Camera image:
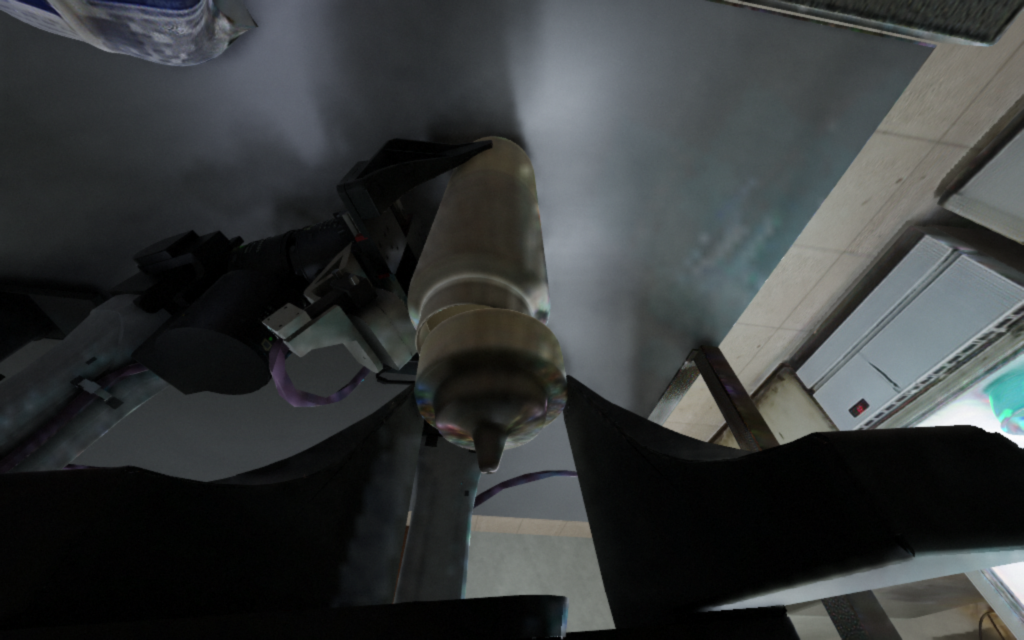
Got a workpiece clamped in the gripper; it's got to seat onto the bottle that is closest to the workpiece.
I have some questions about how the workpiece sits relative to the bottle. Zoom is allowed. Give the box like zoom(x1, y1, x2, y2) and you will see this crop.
zoom(300, 230, 620, 550)
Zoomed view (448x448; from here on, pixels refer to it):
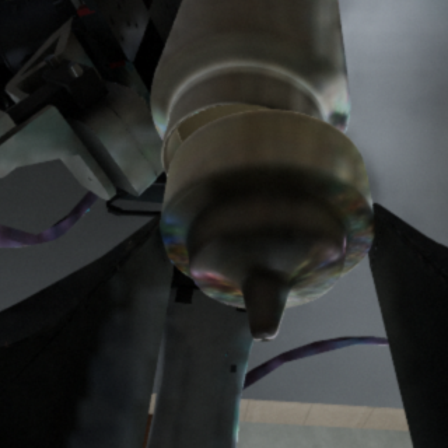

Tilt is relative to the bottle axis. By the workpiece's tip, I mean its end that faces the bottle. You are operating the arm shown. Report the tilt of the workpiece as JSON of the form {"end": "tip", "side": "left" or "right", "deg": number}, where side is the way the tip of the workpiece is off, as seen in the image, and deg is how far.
{"end": "tip", "side": "left", "deg": 3}

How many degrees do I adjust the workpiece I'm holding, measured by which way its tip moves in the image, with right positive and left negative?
3°

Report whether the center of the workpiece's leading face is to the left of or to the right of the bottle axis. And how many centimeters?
right, 0.8 cm

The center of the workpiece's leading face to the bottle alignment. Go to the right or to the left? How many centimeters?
left, 0.8 cm

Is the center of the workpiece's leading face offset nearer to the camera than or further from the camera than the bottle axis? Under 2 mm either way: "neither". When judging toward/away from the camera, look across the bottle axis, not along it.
nearer

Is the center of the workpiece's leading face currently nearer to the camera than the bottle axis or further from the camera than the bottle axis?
nearer

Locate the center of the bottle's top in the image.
(244, 166)

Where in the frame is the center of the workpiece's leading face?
(268, 183)

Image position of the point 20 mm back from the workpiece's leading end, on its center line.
(268, 238)

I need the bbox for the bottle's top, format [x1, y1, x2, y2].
[161, 101, 327, 219]

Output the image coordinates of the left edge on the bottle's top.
(159, 159)

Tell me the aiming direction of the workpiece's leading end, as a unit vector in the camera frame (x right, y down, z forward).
[-0.05, -0.66, 0.75]

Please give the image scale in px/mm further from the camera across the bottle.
2.2

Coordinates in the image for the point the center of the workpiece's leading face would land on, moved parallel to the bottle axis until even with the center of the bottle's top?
(269, 162)

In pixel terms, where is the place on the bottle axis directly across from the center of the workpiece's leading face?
(242, 188)

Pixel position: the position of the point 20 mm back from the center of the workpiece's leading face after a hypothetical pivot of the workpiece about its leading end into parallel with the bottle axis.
(264, 238)
